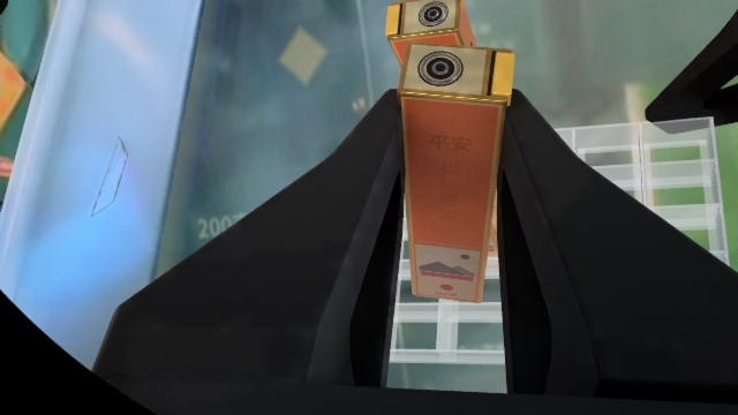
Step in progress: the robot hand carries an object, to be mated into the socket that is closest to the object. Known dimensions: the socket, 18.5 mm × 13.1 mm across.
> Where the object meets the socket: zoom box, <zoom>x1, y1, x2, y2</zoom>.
<zoom>310, 140, 570, 400</zoom>
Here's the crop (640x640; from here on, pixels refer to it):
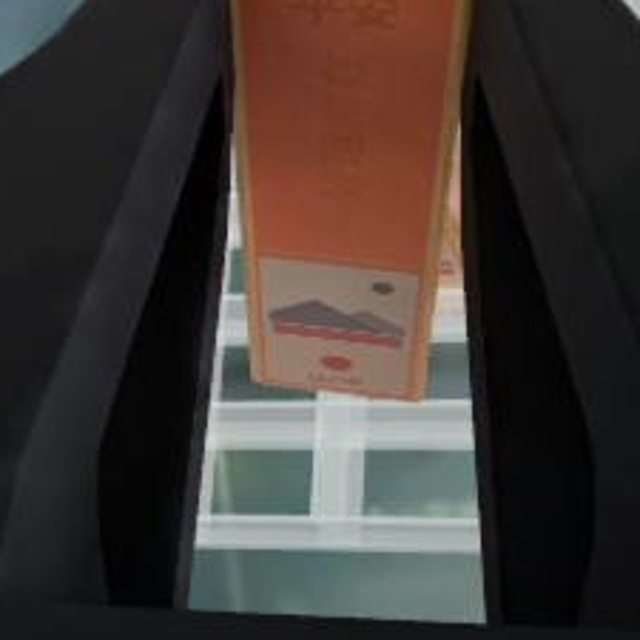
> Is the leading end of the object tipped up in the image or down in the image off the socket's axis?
down
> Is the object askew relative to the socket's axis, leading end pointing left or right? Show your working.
Leading end at [342, 345]
50 mm back along its center line: [350, 85]
If it were straight, that would be at [203, 138]
The difference has a component of 144.6 px right
At about 12.35 px/mm, that's 144.6 / 12.35 = 11.7 mm
Its top leans asin(11.7 / 50) = 14° that way, so its leading end points left
Answer: left
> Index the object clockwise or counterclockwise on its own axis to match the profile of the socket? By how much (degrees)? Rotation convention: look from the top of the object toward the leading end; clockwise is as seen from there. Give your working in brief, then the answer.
Across its leading end, its midline runs from [258, 334] to [427, 356]
Matched to the socket, that would run from [257, 339] to [427, 351]
So it's rolled about 4° clockwise
Answer: counterclockwise, 4 deg
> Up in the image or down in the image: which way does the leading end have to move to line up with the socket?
down
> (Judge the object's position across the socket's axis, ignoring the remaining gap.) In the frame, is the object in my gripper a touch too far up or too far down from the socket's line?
up
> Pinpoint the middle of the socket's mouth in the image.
[398, 460]
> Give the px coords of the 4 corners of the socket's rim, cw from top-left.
[323, 406], [479, 405], [477, 517], [317, 515]
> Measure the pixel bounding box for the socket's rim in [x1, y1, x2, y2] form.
[317, 405, 479, 517]
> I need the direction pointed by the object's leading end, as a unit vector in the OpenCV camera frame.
[0.08, 0.50, 0.86]
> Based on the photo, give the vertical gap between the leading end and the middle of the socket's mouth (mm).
28.7 mm
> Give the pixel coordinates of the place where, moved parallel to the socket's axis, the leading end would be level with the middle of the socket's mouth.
[396, 426]
